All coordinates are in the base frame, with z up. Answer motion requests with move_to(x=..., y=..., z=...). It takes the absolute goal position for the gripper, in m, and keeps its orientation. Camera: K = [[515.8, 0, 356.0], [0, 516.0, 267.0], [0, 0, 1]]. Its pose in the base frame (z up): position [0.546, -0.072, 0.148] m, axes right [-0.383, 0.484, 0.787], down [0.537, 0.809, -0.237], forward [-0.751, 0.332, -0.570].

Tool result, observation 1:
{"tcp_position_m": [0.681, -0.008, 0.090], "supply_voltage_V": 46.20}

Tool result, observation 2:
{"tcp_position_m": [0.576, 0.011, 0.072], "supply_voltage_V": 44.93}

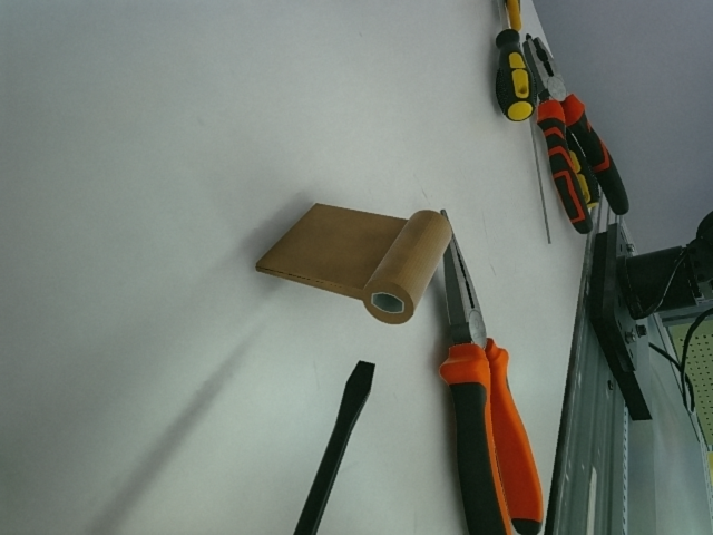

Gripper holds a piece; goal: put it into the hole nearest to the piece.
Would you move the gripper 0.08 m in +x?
move_to(x=0.656, y=0.011, z=0.072)
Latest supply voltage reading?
44.93 V
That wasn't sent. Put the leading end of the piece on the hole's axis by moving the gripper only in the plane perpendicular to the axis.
move_to(x=0.576, y=0.002, z=0.078)
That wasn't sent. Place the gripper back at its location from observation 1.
move_to(x=0.681, y=-0.008, z=0.090)
